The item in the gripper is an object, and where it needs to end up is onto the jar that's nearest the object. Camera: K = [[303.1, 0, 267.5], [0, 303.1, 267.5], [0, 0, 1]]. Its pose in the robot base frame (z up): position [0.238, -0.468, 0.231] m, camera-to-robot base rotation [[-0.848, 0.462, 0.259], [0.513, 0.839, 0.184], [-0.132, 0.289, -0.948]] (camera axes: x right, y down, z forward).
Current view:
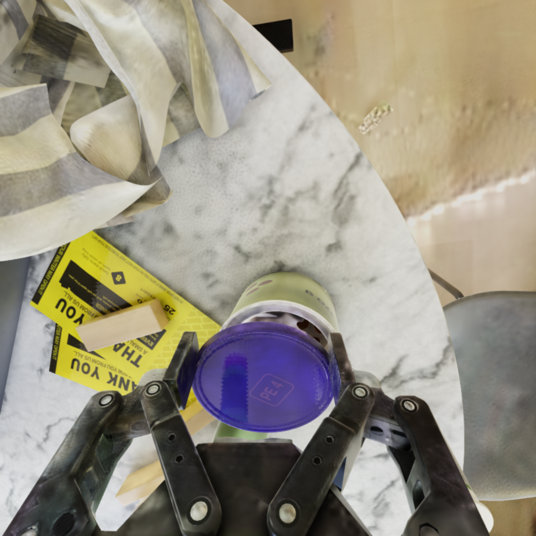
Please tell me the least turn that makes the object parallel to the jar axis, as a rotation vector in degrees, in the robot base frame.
[12, -1, 0]
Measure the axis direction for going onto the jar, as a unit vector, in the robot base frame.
[0.00, 0.00, -1.00]
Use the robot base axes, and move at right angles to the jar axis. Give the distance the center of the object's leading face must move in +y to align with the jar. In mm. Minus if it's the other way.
0
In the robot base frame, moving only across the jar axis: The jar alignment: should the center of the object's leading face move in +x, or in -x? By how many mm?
9 mm -x
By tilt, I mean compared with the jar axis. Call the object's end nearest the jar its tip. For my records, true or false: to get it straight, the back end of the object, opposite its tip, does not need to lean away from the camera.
True
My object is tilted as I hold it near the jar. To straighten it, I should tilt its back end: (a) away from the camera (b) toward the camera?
b
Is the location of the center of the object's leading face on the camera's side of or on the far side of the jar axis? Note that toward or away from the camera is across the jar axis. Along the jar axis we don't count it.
Far side
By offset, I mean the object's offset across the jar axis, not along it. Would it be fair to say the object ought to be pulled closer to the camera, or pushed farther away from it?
pulled
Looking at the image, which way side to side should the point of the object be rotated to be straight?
Right
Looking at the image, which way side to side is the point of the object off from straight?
Left
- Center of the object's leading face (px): (263,377)
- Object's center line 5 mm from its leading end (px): (263,384)
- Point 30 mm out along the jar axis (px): (271,396)
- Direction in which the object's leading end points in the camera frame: [0.04, -0.46, 0.89]
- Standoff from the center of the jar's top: 9 mm
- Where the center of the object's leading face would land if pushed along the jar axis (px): (265,368)
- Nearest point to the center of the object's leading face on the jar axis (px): (275,372)
